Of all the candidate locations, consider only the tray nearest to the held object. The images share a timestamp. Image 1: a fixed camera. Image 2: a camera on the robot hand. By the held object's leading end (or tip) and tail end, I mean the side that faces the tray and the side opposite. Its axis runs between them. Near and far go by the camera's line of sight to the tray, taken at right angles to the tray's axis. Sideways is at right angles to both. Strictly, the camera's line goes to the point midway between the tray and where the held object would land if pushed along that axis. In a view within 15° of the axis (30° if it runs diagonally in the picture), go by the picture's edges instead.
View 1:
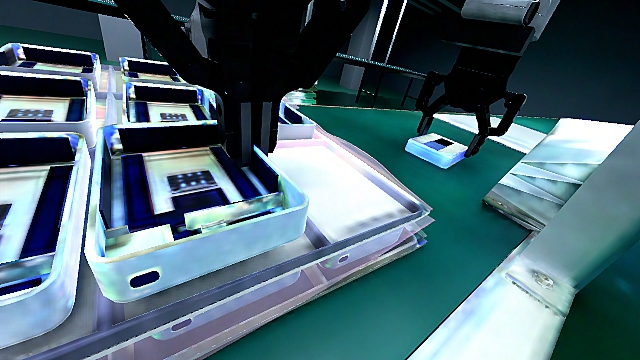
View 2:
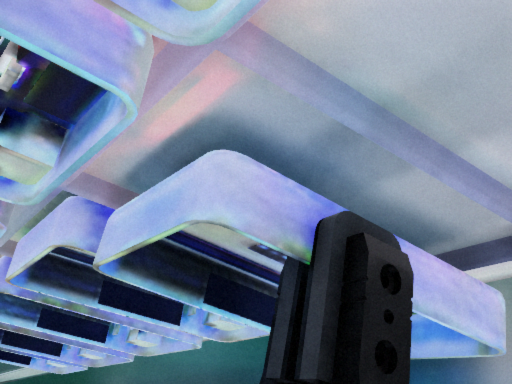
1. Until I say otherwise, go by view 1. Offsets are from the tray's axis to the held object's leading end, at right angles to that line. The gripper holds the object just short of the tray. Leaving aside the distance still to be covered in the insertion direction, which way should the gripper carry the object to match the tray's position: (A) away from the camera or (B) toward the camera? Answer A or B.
A

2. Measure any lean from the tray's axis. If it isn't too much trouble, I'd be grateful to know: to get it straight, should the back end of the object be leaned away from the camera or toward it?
Toward

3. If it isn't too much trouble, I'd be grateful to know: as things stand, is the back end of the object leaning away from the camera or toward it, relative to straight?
Away

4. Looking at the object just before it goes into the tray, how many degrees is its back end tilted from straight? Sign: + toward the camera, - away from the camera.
-2.0°

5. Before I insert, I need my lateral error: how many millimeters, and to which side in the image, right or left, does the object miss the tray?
5.6 mm, left

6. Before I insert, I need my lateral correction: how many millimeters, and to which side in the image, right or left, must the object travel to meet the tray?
5.6 mm, right

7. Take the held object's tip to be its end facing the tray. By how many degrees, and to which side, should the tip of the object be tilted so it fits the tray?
3.4° to the left

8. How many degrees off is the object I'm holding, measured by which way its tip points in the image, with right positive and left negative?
3.4°

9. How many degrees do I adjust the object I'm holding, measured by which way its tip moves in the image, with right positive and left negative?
-3.4°
